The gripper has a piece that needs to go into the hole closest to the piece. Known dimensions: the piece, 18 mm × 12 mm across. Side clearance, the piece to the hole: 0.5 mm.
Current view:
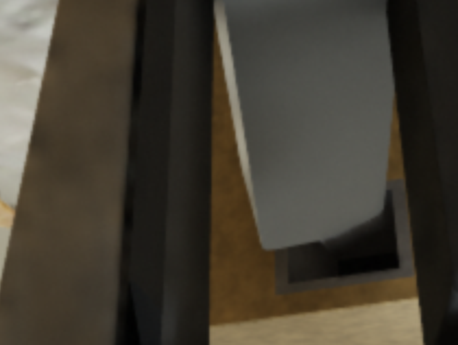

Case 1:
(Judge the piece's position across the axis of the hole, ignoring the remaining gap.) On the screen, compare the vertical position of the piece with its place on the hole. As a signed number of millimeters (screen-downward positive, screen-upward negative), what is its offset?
+1 mm
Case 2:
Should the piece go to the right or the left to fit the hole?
It should go to the left.
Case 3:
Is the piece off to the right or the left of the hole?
It's off to the right.
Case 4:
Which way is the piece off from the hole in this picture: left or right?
right
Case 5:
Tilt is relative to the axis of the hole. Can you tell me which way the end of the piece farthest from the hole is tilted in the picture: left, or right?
Right
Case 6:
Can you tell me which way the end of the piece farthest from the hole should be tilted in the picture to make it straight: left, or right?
Left
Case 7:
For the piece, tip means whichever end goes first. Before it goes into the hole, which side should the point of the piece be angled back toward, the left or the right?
It should be angled back toward the right.
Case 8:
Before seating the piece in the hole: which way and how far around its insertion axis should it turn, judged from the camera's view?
clockwise 14°
